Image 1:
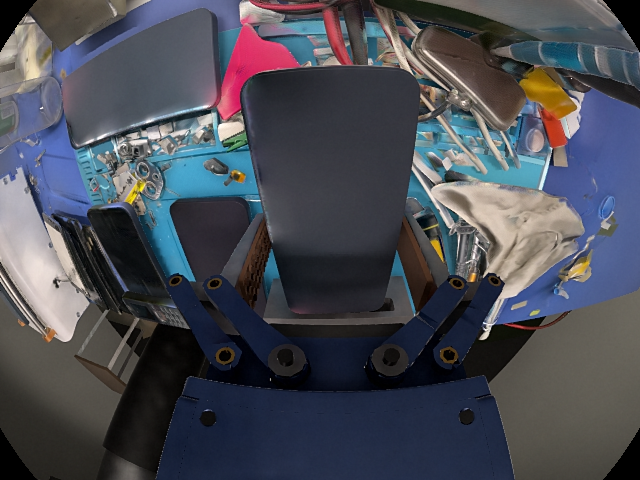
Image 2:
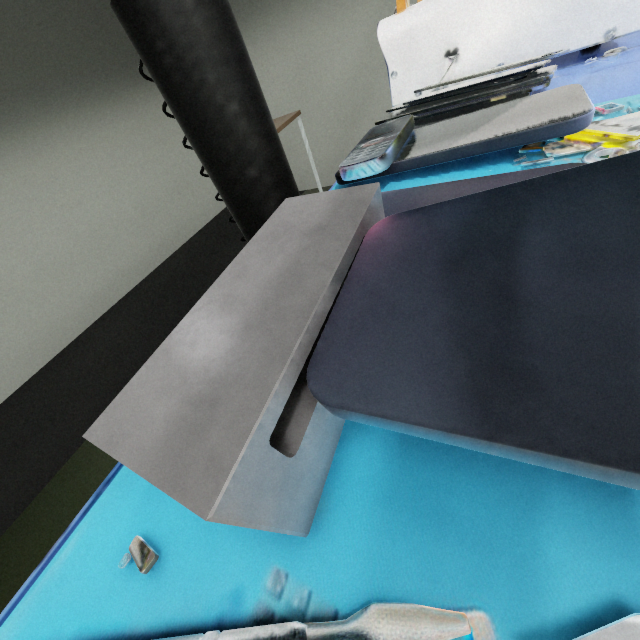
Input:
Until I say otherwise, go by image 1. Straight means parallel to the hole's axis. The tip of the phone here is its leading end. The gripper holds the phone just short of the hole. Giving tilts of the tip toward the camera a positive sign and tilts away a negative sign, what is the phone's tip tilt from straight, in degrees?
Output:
-9°
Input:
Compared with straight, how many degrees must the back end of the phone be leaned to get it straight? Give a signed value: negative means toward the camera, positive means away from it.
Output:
+9°
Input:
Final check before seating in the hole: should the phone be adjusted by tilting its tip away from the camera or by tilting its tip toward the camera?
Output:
It should be adjusted by tilting its tip 9° toward the camera.
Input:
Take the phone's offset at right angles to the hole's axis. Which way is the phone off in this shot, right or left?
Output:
It's off to the left.
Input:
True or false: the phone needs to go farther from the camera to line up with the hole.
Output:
True
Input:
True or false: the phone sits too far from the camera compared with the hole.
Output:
False
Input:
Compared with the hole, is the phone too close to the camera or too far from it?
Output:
Too close
